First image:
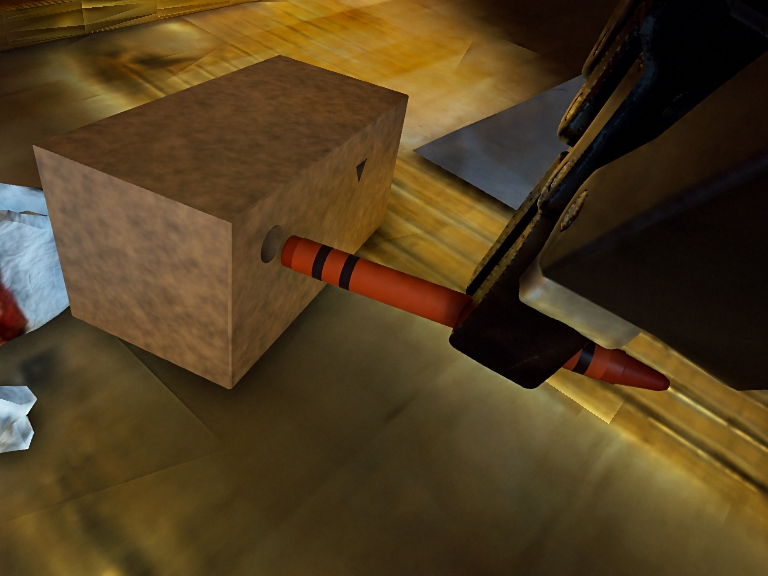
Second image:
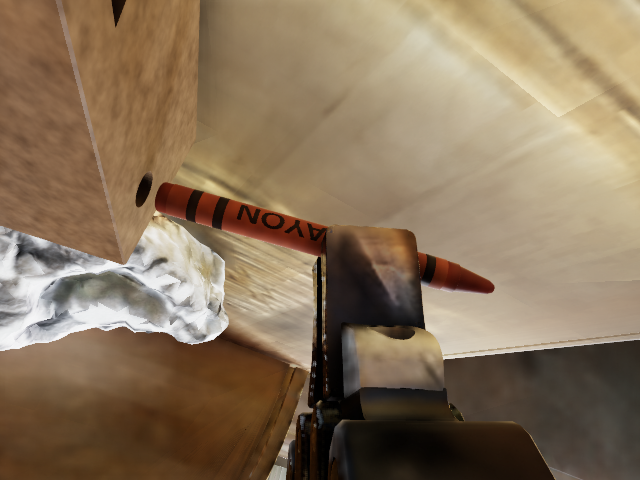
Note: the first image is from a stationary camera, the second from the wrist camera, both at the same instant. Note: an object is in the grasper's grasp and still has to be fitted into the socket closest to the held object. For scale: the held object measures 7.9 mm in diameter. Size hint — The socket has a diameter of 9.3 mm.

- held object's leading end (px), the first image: (287, 250)
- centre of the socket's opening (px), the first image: (272, 244)
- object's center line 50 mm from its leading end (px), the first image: (499, 325)
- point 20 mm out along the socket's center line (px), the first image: (350, 275)
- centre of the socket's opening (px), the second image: (144, 189)
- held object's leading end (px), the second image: (160, 196)
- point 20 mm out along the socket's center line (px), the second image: (223, 216)
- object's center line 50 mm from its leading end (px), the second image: (356, 250)
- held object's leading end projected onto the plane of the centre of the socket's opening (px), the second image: (143, 190)
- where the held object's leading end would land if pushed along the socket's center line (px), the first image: (271, 243)

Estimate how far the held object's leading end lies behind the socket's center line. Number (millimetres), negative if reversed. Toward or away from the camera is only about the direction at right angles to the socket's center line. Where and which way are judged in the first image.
-0.3

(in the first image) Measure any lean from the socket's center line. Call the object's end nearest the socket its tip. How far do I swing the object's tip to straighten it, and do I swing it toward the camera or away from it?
4°, away from the camera

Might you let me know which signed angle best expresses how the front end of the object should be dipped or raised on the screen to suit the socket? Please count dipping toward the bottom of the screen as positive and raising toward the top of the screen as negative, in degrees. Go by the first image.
-2°

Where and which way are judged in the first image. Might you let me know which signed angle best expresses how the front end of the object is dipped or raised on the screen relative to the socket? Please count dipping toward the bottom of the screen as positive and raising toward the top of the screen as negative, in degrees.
+2°

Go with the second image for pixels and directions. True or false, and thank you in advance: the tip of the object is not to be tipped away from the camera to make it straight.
True

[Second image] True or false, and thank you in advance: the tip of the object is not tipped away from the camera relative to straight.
False
